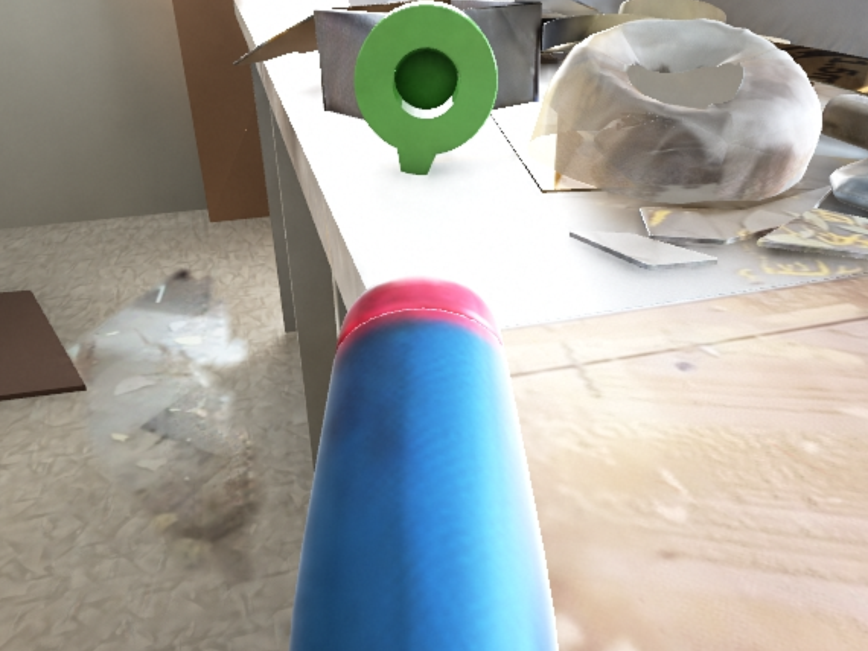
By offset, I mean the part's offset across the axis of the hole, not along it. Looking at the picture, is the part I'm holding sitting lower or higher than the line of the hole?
higher
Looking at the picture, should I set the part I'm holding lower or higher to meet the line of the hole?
lower
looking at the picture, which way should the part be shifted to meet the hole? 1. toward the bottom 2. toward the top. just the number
1
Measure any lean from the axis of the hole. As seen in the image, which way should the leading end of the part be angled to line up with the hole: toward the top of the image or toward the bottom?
bottom
